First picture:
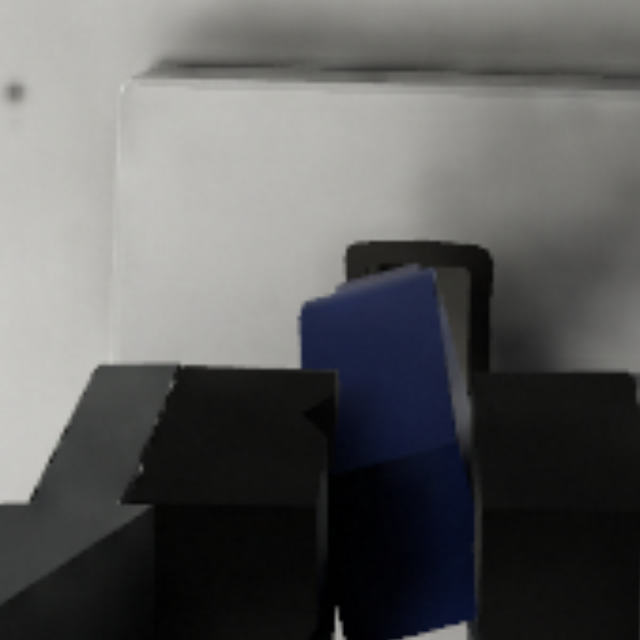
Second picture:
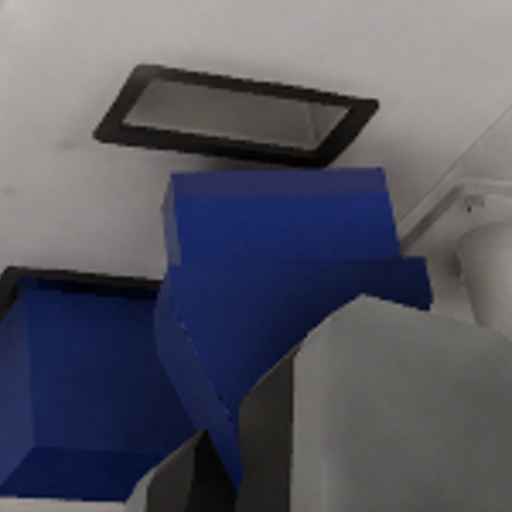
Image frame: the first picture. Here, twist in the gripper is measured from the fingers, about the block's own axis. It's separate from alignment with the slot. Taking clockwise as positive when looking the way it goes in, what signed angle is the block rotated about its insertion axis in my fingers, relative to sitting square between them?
-16°
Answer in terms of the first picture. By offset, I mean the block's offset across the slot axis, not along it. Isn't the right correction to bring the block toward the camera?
No
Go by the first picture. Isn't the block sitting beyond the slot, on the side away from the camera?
No
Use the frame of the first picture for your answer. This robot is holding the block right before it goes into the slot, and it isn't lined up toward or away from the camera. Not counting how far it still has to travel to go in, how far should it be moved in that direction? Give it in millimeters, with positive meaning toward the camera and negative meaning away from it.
-2.0 mm
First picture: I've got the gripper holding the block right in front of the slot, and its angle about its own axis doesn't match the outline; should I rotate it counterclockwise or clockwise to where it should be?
Rotate it 16° clockwise.
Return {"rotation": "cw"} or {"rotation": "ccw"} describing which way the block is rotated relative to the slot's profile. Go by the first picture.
{"rotation": "ccw"}
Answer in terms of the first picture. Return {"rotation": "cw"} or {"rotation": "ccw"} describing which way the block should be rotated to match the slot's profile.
{"rotation": "cw"}
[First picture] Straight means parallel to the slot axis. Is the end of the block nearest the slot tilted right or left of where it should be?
left
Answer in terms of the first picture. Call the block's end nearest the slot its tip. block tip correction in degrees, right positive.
3
